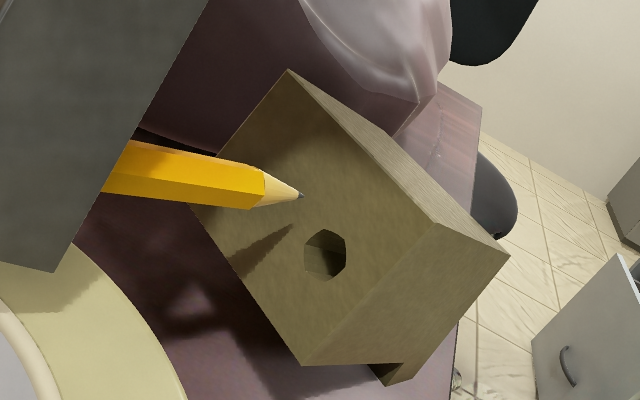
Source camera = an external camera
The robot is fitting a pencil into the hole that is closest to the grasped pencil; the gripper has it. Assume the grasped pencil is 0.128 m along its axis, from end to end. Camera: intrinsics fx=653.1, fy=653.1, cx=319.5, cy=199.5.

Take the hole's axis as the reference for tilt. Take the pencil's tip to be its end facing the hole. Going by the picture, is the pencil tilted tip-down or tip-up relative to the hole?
tip-up

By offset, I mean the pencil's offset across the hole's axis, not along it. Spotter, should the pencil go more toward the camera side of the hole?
Yes

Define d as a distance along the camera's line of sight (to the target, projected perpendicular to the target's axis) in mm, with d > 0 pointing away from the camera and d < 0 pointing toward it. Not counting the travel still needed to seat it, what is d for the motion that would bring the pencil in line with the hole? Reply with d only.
-3.8

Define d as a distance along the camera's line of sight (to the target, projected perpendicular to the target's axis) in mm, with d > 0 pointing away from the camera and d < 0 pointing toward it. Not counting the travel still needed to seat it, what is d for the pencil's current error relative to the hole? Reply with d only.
3.8

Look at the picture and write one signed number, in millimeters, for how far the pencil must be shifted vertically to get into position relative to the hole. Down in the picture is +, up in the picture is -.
+9.9 mm

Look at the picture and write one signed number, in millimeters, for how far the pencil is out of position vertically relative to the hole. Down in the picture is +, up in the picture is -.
-9.9 mm
